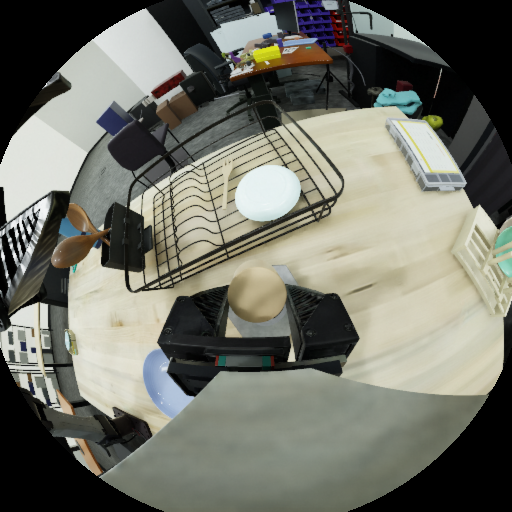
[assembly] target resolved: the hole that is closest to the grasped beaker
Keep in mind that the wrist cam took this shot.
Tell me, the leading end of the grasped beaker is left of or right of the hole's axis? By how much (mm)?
13.4 mm left
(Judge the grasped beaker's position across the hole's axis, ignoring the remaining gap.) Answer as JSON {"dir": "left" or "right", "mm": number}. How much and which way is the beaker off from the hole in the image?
{"dir": "left", "mm": 13.4}
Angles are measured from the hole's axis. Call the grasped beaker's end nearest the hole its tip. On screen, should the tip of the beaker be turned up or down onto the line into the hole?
down
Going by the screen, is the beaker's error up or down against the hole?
The error is up on the screen.
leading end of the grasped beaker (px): [255, 282]
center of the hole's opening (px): [265, 304]
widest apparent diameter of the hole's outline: 45 px
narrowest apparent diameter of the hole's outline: 43 px
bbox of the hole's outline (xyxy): [242, 282, 287, 325]
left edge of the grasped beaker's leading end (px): [232, 282]
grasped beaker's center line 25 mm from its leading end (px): [256, 287]
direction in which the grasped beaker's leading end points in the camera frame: [-0.03, -0.11, 0.99]
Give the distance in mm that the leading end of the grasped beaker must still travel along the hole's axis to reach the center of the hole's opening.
Hard to tell from nearly end-on: probably 0 to 26 mm. A side view would settle it.
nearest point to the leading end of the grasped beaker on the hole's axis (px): [266, 307]
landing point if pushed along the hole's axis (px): [255, 281]
